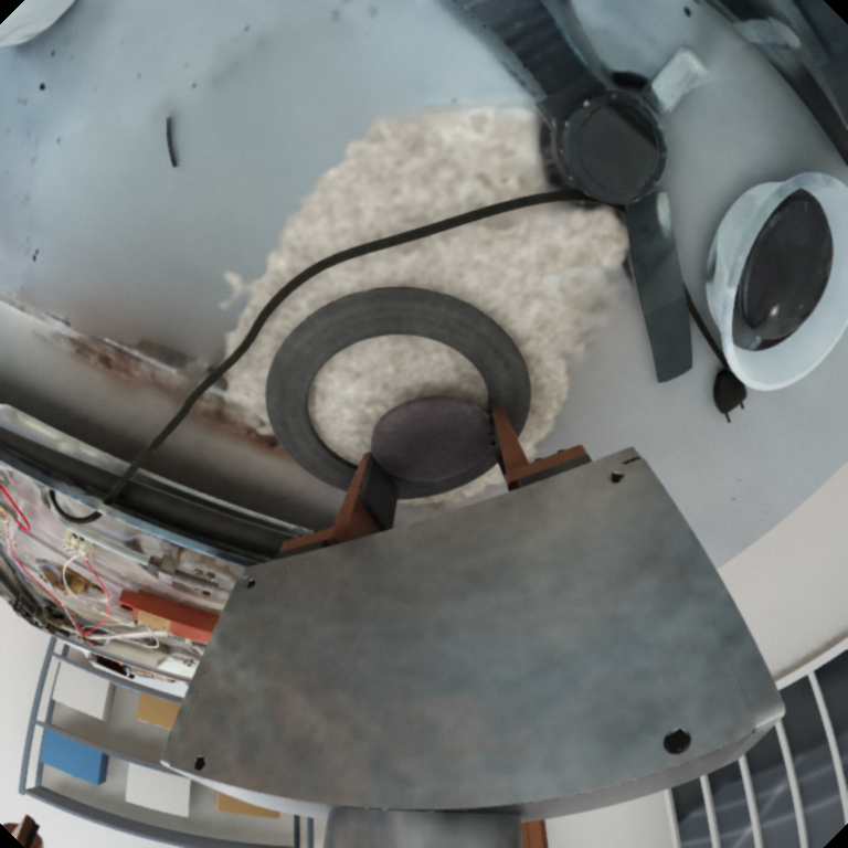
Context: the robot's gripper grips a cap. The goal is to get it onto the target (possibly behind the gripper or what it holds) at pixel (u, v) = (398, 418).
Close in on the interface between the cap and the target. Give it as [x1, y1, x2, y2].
[200, 130, 700, 630]
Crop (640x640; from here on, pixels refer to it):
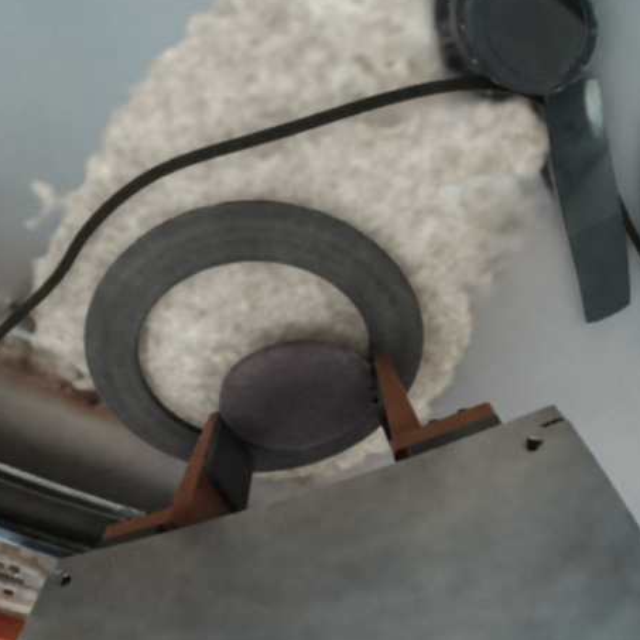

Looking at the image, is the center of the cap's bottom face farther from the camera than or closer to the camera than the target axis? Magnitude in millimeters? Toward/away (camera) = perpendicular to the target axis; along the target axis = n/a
11 mm farther

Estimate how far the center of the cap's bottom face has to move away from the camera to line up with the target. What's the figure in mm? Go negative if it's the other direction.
-11

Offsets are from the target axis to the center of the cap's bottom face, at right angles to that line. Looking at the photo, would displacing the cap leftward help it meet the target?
Yes

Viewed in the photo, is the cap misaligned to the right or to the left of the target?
Right

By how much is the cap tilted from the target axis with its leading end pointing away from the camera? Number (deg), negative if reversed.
-6

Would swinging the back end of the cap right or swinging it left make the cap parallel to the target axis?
left
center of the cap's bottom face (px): [297, 394]
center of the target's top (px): [254, 368]
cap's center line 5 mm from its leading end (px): [298, 405]
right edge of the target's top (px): [421, 358]
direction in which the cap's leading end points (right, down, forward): [-0.10, -0.73, 0.68]
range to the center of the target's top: 18.6 cm
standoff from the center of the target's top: 4 mm
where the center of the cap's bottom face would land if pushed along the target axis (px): [296, 388]
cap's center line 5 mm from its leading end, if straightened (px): [298, 404]
